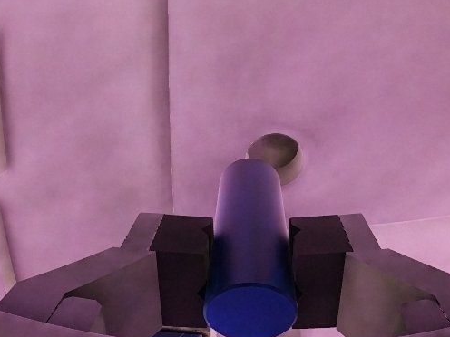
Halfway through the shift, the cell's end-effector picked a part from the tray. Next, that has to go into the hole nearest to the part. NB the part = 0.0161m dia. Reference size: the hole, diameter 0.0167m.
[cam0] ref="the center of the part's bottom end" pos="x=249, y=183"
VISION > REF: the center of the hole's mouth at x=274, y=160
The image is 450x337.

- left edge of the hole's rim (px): x=245, y=162
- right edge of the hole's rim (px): x=303, y=158
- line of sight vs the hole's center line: 21.8°
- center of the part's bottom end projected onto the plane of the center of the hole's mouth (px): x=250, y=168
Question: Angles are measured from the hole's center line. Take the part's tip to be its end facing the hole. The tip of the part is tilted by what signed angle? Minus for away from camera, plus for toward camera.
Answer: +4.7°
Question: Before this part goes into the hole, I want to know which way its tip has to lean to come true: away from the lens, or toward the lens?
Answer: Away from the lens
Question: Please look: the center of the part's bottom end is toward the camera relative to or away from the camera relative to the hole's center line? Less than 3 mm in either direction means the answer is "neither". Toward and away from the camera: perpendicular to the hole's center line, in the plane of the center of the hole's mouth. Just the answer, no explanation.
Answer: neither
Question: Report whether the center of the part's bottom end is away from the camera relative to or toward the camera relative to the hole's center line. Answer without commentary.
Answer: away
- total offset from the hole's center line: 8 mm
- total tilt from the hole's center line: 4.7°
